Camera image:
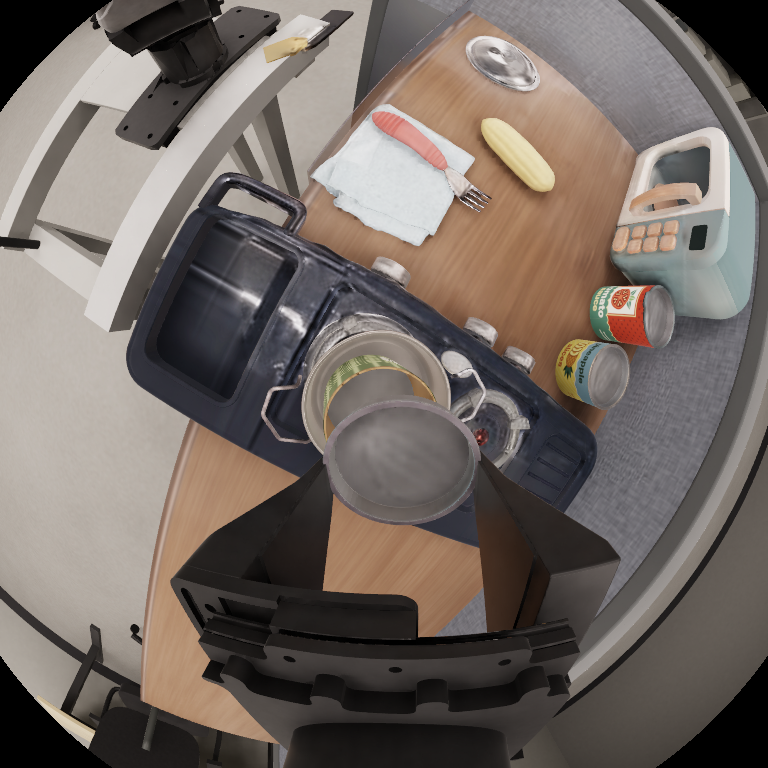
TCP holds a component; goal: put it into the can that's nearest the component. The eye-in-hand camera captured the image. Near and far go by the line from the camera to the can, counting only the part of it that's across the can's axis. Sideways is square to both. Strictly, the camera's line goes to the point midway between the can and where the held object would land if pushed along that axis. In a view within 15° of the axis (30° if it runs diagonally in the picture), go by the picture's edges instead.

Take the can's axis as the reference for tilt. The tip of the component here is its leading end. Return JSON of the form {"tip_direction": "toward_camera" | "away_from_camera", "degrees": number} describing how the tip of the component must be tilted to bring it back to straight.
{"tip_direction": "away_from_camera", "degrees": 5}

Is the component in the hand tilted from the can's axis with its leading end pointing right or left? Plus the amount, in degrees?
16 degrees right

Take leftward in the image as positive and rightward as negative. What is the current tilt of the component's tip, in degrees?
-16°

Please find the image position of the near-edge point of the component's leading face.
(371, 399)

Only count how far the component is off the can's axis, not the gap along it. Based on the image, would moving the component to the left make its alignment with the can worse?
No

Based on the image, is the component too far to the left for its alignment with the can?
No

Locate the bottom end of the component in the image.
(401, 456)

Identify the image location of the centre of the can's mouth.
(382, 424)

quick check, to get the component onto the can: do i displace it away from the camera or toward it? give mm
toward the camera, 2 mm

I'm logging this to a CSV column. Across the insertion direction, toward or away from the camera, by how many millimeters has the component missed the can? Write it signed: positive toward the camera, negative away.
-2

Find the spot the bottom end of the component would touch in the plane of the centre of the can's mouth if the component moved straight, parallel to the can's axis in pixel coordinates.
(386, 427)

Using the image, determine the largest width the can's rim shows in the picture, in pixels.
112

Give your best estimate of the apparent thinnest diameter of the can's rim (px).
104

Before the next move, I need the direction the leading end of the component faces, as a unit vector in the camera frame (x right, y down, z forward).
[0.06, -0.39, 0.92]
